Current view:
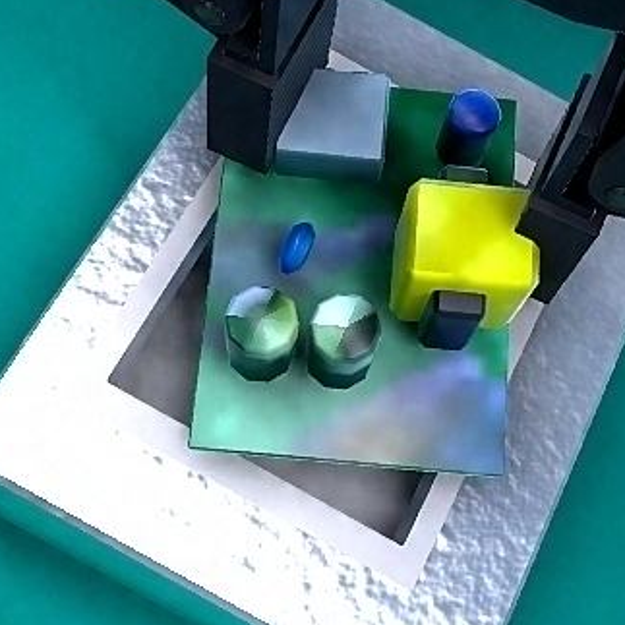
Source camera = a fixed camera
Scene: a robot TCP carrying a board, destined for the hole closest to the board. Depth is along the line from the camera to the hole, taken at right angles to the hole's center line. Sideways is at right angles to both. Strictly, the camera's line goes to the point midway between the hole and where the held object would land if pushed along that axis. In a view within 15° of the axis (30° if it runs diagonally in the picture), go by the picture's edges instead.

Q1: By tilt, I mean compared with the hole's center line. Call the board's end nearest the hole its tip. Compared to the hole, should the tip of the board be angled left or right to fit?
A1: Left.
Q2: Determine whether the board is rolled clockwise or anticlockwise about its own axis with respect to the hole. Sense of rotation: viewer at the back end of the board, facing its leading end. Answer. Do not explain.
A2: anticlockwise
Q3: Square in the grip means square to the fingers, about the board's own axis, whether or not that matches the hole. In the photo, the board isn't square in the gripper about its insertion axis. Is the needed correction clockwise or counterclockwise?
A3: Clockwise
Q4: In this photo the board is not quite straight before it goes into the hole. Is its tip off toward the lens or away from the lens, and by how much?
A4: Away from the lens, 7°
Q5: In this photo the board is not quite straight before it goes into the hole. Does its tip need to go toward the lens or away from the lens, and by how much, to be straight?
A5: Toward the lens, 7°
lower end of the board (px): (361, 266)
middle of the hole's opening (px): (351, 287)
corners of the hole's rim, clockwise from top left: (307, 65), (563, 206), (403, 546), (105, 381)
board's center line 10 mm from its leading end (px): (369, 237)
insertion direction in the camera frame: [-0.21, 0.38, 0.90]
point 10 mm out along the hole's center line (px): (368, 256)
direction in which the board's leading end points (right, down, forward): [-0.08, 0.33, 0.94]
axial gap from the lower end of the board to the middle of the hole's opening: 7 mm
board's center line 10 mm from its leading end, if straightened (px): (380, 232)
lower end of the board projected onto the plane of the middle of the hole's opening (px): (350, 286)
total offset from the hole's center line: 0 mm
